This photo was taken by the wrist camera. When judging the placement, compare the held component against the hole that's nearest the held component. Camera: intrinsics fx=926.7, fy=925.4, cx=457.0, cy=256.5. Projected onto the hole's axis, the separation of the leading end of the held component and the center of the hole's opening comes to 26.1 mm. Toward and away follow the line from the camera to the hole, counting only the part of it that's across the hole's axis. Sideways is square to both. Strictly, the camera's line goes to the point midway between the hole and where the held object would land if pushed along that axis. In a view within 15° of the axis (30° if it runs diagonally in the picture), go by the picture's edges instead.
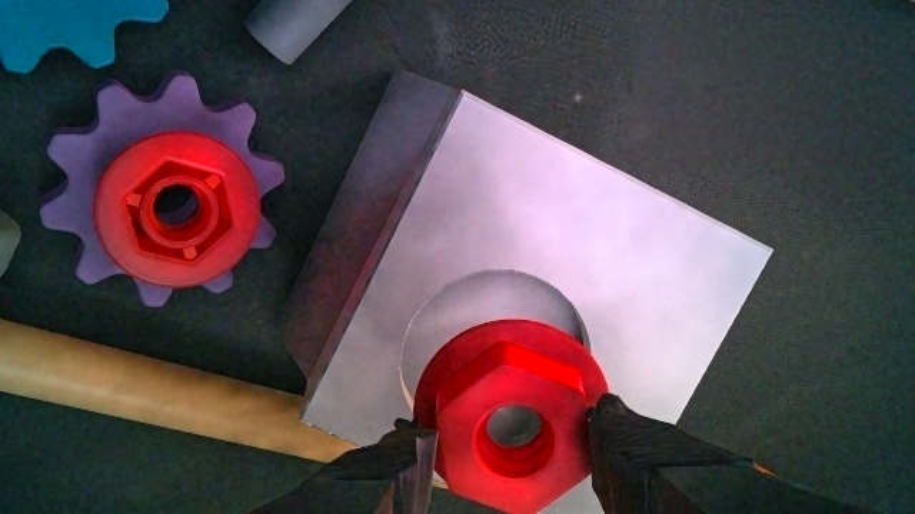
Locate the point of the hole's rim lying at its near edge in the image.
(462, 276)
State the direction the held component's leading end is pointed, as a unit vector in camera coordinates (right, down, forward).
[0.02, -0.22, 0.98]
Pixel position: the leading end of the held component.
(511, 411)
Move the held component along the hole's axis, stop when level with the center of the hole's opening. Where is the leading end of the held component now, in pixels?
(494, 366)
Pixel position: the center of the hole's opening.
(496, 363)
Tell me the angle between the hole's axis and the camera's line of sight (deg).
19 deg
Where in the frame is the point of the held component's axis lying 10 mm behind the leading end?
(514, 435)
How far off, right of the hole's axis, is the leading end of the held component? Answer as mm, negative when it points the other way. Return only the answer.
-0.5
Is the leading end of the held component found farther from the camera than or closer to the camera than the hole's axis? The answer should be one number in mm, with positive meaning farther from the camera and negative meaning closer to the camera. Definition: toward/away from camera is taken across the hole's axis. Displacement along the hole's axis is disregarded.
0.3
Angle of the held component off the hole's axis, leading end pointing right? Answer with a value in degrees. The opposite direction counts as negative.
6
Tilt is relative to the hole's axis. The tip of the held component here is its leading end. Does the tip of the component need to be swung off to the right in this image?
No.
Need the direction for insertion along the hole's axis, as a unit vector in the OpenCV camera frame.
[-0.08, -0.19, 0.98]
